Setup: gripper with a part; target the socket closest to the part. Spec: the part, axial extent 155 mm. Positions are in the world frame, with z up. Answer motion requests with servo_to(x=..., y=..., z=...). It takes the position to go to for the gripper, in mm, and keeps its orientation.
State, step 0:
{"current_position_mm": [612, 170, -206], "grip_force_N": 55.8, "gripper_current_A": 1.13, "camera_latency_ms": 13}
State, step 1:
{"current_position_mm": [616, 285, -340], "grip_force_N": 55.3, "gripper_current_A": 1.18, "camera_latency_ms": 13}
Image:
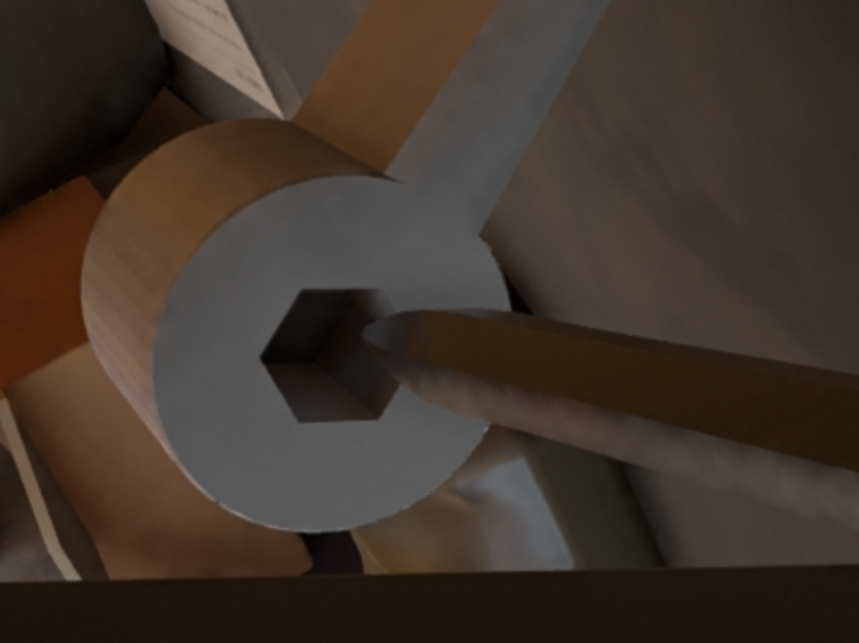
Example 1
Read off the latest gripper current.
1.18 A
